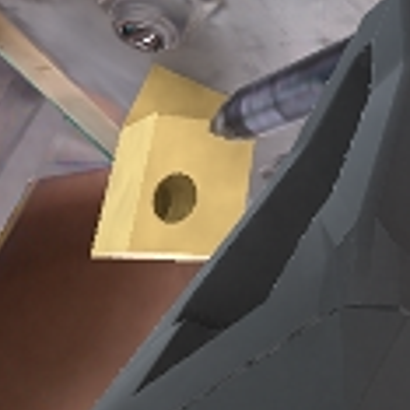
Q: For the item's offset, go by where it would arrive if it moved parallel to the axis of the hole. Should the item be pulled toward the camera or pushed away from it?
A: pulled
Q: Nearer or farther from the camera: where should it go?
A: nearer
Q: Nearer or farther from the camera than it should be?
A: farther
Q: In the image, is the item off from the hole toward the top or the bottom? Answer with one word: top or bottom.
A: top
